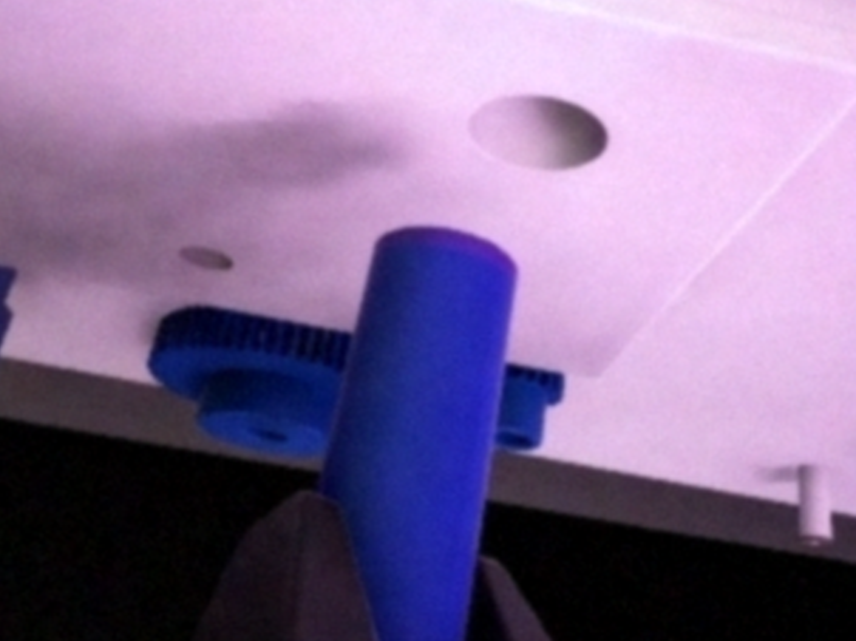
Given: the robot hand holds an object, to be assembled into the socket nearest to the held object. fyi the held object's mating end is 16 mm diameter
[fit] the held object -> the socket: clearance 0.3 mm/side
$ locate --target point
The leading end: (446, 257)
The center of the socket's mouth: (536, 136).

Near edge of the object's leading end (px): (448, 225)
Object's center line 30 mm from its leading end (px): (390, 546)
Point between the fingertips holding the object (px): (391, 543)
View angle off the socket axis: 58°
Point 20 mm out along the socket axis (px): (519, 288)
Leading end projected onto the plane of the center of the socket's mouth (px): (469, 114)
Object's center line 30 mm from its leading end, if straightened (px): (400, 548)

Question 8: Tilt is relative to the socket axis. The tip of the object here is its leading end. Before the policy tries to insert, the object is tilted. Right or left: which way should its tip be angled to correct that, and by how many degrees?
Left, 2 degrees

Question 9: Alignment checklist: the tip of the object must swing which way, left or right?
left

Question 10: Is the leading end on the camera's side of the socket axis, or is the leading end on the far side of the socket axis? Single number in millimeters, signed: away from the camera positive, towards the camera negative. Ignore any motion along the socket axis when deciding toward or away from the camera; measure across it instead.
-2.9
